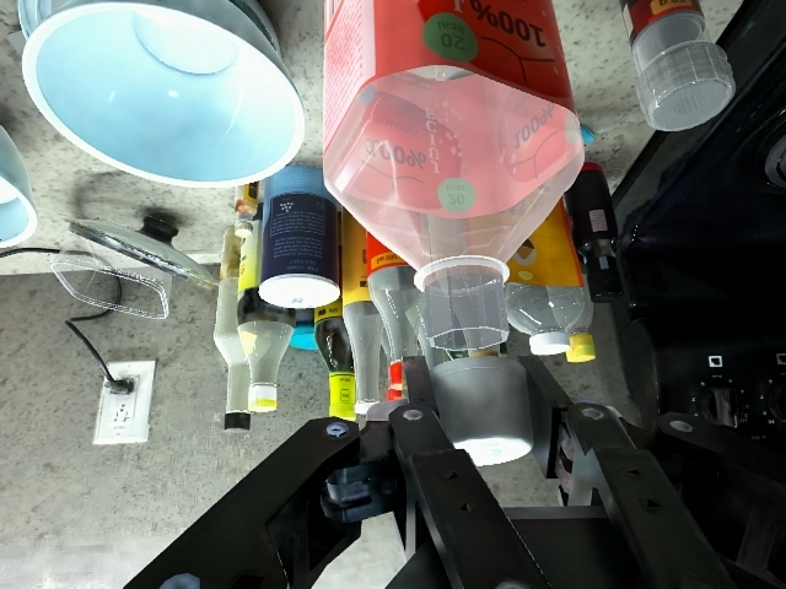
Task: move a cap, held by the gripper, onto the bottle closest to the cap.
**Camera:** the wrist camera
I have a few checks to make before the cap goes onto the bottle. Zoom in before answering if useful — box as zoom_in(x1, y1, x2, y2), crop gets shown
zoom_in(400, 310, 600, 510)
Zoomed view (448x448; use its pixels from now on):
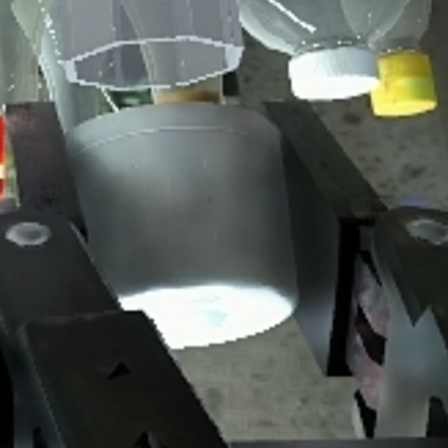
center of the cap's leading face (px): (162, 151)
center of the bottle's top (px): (152, 65)
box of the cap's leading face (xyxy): [48, 99, 279, 195]
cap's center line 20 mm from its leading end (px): (181, 292)
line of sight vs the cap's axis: 67 degrees
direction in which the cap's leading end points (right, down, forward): [-0.04, -0.83, 0.55]
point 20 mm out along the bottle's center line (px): (166, 203)
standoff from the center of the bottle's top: 1.28 cm
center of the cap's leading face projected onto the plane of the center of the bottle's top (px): (153, 64)
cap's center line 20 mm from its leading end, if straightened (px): (178, 298)
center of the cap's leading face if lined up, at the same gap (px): (161, 152)

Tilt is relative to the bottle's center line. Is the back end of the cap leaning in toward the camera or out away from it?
toward

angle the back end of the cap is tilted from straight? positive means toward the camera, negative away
+11°
